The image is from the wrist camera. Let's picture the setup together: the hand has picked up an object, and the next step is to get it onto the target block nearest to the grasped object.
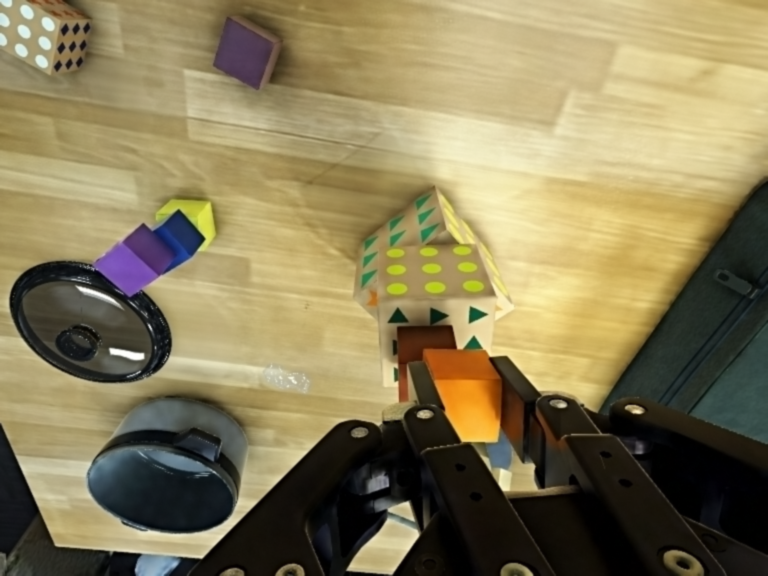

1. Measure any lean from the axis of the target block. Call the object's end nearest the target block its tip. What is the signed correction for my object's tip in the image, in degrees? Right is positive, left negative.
6°
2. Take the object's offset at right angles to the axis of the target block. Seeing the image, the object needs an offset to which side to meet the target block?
The left
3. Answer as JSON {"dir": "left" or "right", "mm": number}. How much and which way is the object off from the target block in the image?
{"dir": "right", "mm": 10.0}
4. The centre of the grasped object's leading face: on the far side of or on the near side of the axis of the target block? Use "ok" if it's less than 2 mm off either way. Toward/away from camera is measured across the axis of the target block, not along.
Near side
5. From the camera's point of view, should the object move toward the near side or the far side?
Toward the far side.
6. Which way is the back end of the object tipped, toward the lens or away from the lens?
Toward the lens
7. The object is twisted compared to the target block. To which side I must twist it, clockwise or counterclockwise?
Counterclockwise
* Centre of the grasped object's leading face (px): (451, 377)
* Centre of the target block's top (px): (428, 384)
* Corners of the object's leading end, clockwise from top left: (423, 348), (485, 349), (479, 405), (418, 404)
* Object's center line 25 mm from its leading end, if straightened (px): (460, 426)
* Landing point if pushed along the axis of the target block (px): (450, 369)
